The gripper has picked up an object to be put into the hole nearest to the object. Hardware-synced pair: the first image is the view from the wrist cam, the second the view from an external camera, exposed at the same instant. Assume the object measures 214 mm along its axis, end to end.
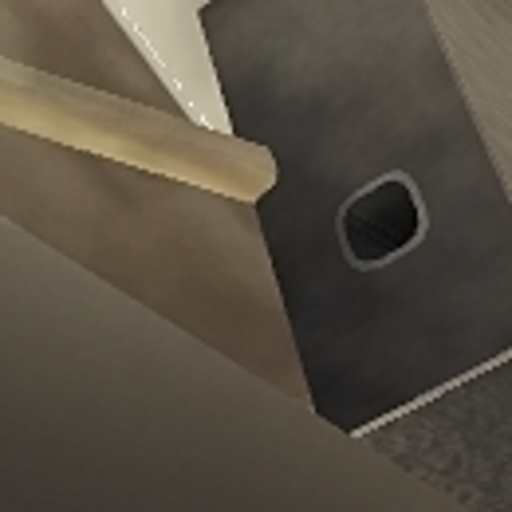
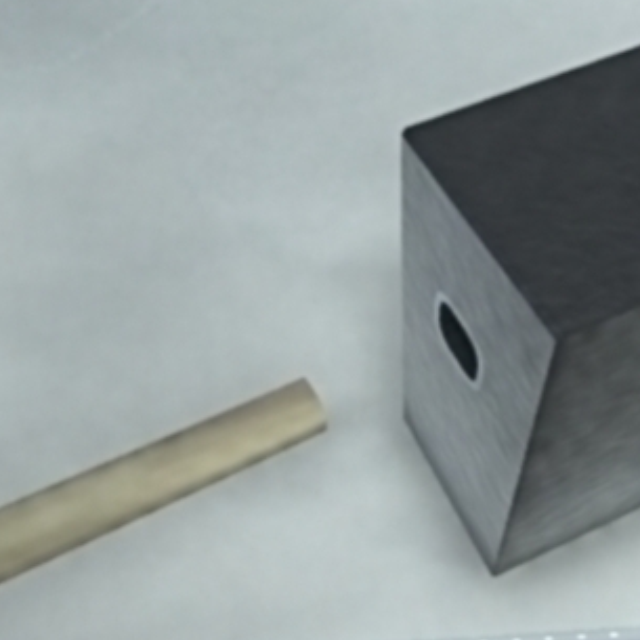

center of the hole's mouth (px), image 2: (457, 341)
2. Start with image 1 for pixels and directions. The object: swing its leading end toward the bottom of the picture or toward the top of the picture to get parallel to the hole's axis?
down
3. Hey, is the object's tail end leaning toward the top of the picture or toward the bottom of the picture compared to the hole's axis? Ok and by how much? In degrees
down, 8°
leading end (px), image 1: (254, 173)
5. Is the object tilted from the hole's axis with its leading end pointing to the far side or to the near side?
far side
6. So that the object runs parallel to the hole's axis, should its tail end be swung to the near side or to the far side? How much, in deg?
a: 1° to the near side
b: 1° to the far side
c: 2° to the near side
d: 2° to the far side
d
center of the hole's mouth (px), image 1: (380, 221)
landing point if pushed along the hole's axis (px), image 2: (464, 342)
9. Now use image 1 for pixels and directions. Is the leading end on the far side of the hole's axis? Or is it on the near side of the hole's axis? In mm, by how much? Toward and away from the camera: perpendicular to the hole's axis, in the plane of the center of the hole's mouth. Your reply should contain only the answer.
0 mm
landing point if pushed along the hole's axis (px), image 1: (374, 240)
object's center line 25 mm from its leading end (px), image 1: (49, 104)
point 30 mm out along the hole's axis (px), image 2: (181, 454)
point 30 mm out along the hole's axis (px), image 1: (157, 96)
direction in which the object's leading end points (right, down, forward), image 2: [0.88, -0.36, 0.32]
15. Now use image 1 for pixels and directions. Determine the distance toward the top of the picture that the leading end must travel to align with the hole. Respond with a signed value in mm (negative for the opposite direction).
2
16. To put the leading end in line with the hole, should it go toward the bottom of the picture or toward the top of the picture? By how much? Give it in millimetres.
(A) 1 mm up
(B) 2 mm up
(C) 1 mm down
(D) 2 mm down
B
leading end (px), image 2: (314, 404)
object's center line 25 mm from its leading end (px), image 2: (58, 514)
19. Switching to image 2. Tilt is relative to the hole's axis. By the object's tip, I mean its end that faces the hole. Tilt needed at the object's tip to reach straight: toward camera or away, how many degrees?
Toward, 8°
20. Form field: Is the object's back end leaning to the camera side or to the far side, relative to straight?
The back end leans 8° to the camera side.
